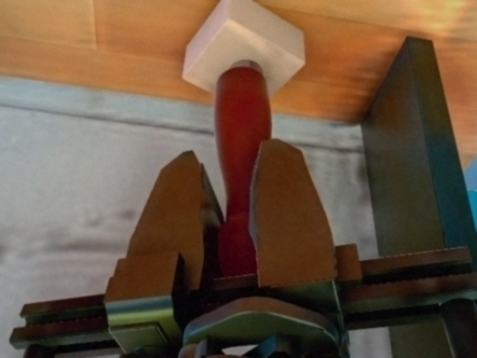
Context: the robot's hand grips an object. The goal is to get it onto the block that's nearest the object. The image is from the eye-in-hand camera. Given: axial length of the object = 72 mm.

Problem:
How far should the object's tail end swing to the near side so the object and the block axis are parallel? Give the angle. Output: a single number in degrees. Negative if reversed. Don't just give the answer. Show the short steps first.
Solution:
If it were straight, the object would be seen about 43° from end-on
It's seen about 43° from end-on
Its tail end leans 43 - 43 = 0°
So: 0
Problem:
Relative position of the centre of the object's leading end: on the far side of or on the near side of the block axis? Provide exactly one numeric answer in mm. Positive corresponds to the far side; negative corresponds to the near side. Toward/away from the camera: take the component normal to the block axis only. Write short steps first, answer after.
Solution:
Leading end at (241, 85), block at (242, 71)
Gap along the axis ≈ 1.6 mm
Pushed straight on, it lands at (241, 82)
Its miss has a component of 10.5 px to the far side
Scale that way ≈ 2.27 px/mm
Offset = 10.5 / 2.27 = 4.6 mm
So: +4.6
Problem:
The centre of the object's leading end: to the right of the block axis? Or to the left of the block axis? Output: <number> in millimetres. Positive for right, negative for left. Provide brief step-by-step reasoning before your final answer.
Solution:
Leading end at (241, 85), block at (242, 71)
Gap along the axis ≈ 1.6 mm
Pushed straight on, it lands at (241, 82)
Its miss has a component of 0.4 px left
Scale that way ≈ 3.01 px/mm
Offset = 0.4 / 3.01 = 0.1 mm
So: -0.1
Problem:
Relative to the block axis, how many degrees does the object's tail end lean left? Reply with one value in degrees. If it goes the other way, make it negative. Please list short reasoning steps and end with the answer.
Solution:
Leading end at (241, 85)
50 mm back along its center line: (245, 212)
If it were straight, that would be at (235, 212)
The difference has a component of 9.6 px right
At about 3.63 px/mm, that's 9.6 / 3.63 = 2.6 mm
Its tail end leans asin(2.6 / 50) = 3° that way, so its leading end points left
So: -3
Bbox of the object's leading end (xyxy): [215, 65, 267, 103]
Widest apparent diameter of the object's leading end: 52 px
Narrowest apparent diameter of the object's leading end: 38 px
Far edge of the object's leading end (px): (240, 103)
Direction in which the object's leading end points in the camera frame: [-0.02, -0.81, 0.59]
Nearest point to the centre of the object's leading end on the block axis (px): (242, 75)
